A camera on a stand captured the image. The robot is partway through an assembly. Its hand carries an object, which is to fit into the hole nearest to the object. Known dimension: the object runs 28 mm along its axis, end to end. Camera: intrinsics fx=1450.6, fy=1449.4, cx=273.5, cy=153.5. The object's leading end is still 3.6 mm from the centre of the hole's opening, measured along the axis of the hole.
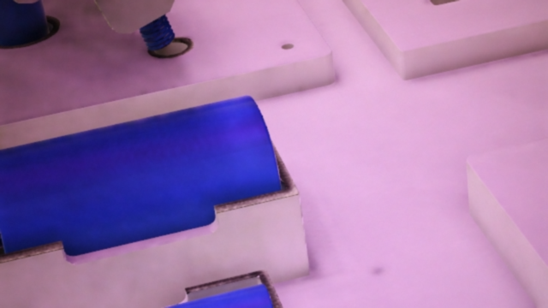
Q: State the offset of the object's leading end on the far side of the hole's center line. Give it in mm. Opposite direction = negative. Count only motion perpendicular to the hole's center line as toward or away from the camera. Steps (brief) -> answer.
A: Lower end at (161, 42), hole at (170, 47)
Gap along the axis ≈ 3.6 mm
Pushed straight in, it lands at (163, 54)
Its miss has a component of 5.6 px towards the camera
Scale that way ≈ 1.56 px/mm
Offset = 5.6 / 1.56 = 3.6 mm
=> -3.6
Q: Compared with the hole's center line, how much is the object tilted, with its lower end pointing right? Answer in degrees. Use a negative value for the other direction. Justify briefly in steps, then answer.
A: Lower end at (161, 42)
10 mm back along its center line: (147, 10)
If it were straight, that would be at (155, 8)
The difference has a component of 8.8 px left
At about 3.81 px/mm, that's 8.8 / 3.81 = 2.3 mm
Its upper end leans asin(2.3 / 10) = 13° that way, so its lower end points right
=> 13
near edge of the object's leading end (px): (162, 48)
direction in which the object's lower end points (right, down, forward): [0.34, 0.80, 0.50]
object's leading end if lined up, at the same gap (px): (168, 35)
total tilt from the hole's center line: 13°
